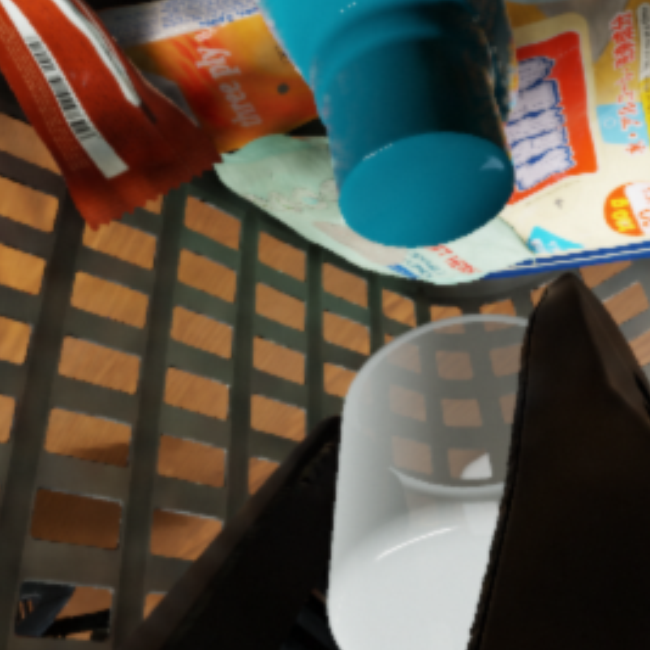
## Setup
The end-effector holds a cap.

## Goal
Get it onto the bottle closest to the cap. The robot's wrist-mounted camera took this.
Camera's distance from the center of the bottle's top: 12.6 cm
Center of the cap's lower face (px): (476, 409)
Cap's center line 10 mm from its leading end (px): (482, 477)
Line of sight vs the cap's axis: 48.4°
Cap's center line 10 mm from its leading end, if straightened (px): (493, 488)
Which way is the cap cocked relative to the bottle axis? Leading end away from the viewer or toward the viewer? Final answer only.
Away
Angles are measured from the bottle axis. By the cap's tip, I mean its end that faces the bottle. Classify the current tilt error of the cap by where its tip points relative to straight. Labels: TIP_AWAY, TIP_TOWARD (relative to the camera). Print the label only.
TIP_AWAY
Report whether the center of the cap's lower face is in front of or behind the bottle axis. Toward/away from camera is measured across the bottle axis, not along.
Behind
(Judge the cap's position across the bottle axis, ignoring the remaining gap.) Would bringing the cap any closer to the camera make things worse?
No
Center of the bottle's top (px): (429, 199)
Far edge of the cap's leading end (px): (490, 493)
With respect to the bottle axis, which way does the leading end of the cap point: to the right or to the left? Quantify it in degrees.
5.1° right
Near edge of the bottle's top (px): (417, 140)
